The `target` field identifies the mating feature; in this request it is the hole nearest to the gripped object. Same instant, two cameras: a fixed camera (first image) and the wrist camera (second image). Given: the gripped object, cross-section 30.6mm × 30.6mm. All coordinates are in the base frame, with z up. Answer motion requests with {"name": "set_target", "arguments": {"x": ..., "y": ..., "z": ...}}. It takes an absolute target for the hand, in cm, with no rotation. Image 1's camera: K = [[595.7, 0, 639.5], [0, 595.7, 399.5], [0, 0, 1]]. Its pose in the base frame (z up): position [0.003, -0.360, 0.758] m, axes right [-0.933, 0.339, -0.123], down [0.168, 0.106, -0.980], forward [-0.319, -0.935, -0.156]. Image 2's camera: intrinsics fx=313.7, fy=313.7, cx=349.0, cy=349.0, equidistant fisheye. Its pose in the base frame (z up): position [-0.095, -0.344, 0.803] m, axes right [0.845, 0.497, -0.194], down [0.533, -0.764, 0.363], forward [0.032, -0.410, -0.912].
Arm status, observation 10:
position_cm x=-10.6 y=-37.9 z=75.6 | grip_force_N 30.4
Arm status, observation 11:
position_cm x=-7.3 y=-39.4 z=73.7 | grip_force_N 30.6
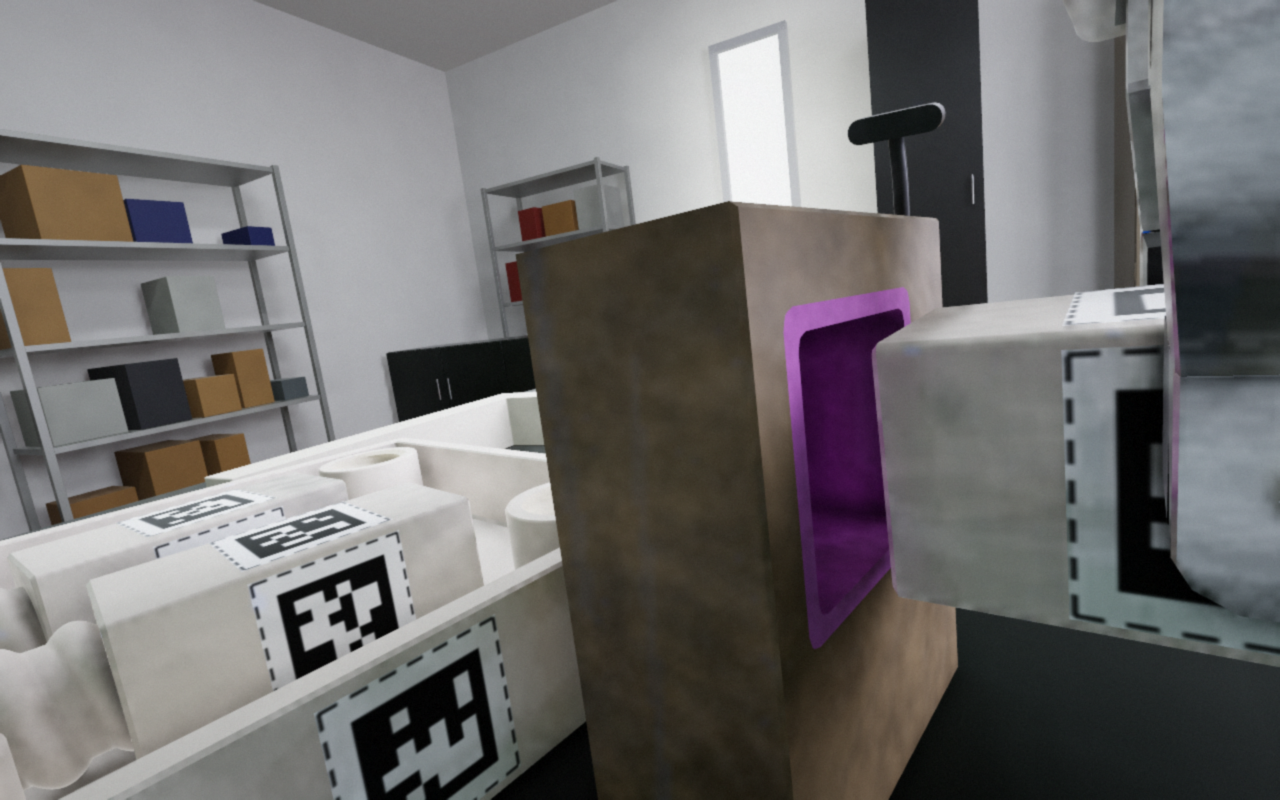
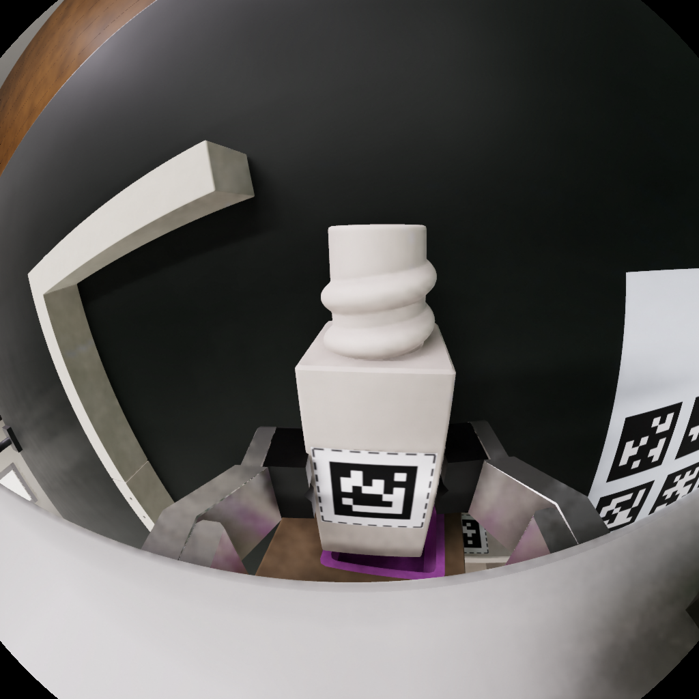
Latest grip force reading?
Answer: 30.6 N
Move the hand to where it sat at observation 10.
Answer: {"name": "set_target", "arguments": {"x": -10.6, "y": -37.9, "z": 75.6}}
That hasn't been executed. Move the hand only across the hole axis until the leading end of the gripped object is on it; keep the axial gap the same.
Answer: {"name": "set_target", "arguments": {"x": -6.9, "y": -39.2, "z": 73.7}}
